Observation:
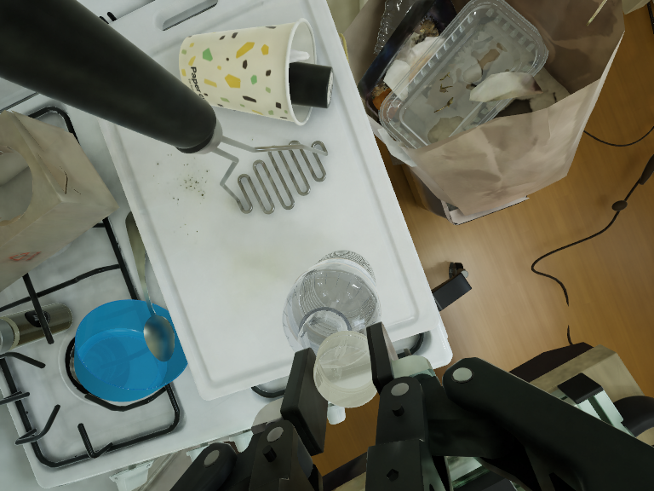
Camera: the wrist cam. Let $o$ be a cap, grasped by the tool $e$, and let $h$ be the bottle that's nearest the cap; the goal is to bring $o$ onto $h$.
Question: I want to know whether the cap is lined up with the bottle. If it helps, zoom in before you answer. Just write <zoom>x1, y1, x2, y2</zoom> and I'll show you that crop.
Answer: <zoom>280, 280, 440, 440</zoom>
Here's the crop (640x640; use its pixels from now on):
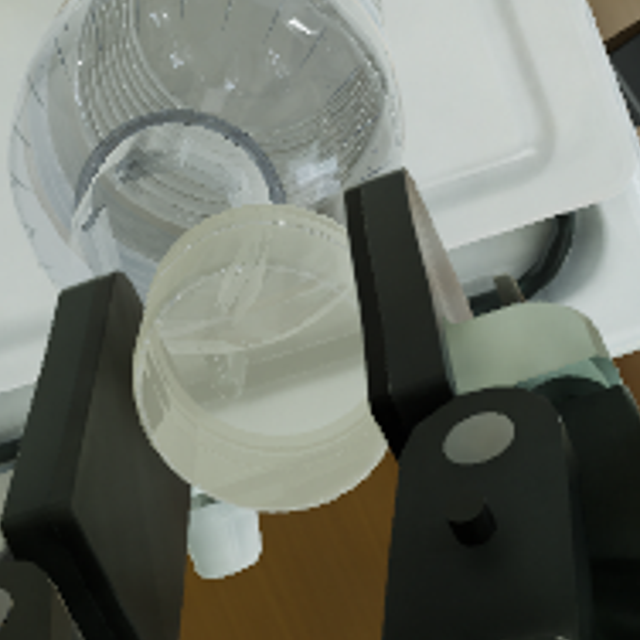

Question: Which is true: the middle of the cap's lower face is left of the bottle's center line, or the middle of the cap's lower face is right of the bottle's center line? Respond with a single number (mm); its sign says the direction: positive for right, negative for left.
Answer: 13.6

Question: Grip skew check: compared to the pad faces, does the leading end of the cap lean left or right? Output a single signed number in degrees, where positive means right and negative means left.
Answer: 0

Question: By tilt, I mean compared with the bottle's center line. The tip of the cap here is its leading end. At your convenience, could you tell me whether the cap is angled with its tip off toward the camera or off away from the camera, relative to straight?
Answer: Toward

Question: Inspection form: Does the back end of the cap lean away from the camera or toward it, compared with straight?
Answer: The back end leans 4° away from the camera.
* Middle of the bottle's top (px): (169, 244)
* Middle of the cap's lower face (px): (272, 326)
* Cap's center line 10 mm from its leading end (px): (267, 373)
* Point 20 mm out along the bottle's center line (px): (146, 308)
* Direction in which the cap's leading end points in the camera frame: [0.12, -0.12, 0.99]
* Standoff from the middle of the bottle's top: 20.4 mm
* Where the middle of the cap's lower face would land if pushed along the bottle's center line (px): (279, 259)
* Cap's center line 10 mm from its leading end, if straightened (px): (268, 367)
